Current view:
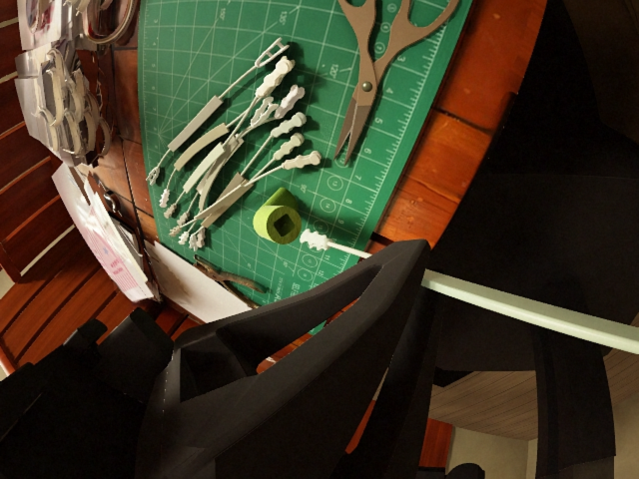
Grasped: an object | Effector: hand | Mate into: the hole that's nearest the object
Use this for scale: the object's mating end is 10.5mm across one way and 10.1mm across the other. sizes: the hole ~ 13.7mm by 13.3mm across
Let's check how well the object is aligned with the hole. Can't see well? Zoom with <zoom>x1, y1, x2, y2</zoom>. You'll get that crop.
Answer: <zoom>260, 180, 360, 280</zoom>
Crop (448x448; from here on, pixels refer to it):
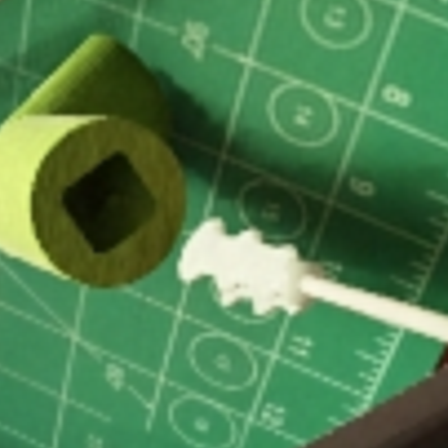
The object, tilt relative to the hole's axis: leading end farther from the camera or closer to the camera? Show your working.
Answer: If it were straight, the object would be seen about 27° from end-on
It's seen about 25° from end-on
Its back end leans 27 - 25 = 2° closer to the camera, so its leading end points farther from the camera
Final answer: Farther
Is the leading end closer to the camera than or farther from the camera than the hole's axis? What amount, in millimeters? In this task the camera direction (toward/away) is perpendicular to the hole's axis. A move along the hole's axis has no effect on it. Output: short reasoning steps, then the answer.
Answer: Leading end at (211, 259), hole at (110, 203)
Gap along the axis ≈ 25.0 mm
Pushed straight in, it lands at (146, 241)
Its miss has a component of 44.6 px farther from the camera
Scale that way ≈ 5.49 px/mm
Offset = 44.6 / 5.49 = 8.1 mm
Final answer: 8.1 mm farther
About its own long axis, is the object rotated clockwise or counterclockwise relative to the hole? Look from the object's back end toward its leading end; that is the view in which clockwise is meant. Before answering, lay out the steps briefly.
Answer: Across its leading end, its midline runs from (198, 282) to (224, 237)
Matched to the hole, that would run from (191, 275) to (231, 244)
So it's rolled about 23° counterclockwise
Final answer: Counterclockwise
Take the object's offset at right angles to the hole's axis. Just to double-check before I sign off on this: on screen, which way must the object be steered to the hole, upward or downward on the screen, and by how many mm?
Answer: Upward, 4.8 mm
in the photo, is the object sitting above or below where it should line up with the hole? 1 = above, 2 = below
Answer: 2
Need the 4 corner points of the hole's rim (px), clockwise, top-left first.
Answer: (56, 195), (121, 147), (162, 210), (99, 259)
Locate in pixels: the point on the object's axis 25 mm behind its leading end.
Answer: (288, 281)
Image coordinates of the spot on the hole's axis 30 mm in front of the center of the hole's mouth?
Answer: (185, 220)
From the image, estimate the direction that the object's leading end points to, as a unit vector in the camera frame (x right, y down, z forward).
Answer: [-0.45, -0.12, 0.89]
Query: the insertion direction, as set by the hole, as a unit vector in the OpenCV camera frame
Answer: [-0.48, -0.13, 0.87]
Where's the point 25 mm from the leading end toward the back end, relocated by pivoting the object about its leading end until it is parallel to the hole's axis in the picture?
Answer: (293, 282)
